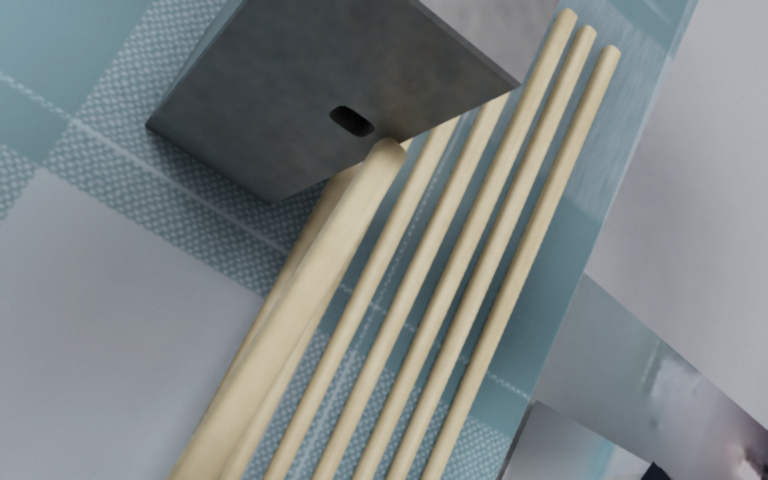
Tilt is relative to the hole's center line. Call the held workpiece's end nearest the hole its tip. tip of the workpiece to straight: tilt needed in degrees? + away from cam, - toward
-14.8°
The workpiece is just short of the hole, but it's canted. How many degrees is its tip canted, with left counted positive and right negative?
-3.9°
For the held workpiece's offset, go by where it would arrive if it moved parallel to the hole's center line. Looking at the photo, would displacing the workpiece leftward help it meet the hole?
Yes
